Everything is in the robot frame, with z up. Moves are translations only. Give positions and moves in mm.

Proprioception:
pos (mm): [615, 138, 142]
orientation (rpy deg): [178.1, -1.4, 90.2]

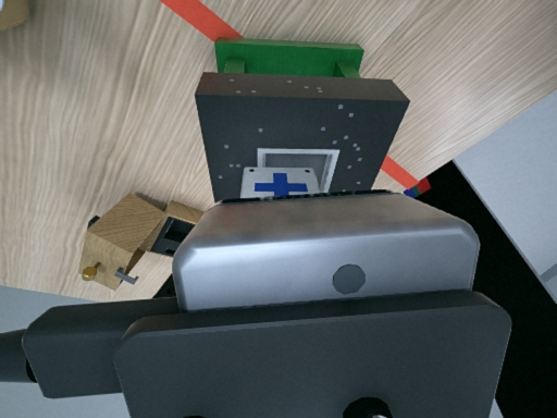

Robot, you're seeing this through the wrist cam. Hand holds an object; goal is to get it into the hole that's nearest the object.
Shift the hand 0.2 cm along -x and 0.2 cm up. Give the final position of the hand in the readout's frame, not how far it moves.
[613, 138, 144]
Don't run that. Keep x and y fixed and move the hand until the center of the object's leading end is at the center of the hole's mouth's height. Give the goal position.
[615, 138, 128]
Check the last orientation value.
[178.1, -1.4, 90.2]
